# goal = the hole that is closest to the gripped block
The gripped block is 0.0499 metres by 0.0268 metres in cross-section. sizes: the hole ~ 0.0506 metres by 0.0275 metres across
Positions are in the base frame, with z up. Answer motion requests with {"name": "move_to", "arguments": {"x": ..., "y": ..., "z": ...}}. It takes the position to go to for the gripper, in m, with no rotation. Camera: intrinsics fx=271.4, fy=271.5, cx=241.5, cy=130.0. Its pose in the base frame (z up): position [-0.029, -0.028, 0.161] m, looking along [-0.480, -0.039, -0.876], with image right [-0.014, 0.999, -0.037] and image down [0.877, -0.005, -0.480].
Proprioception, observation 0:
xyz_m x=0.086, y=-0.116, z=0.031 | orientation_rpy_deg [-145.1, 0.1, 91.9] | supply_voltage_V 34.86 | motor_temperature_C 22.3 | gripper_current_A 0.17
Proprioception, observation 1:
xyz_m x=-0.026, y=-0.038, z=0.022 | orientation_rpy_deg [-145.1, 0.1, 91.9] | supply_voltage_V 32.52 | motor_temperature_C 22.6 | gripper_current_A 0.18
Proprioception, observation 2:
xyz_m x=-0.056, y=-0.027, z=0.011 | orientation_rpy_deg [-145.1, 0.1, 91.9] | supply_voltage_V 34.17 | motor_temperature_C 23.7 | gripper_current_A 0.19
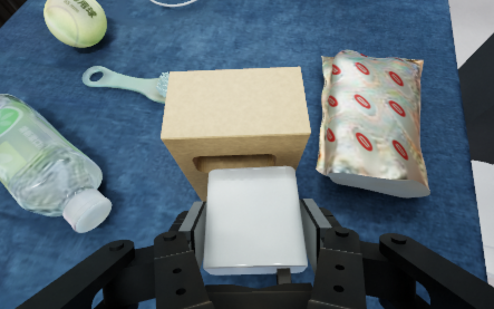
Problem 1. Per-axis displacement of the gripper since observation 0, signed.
x=-0.142, y=0.089, z=-0.020
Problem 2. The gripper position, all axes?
x=-0.056, y=-0.027, z=0.011
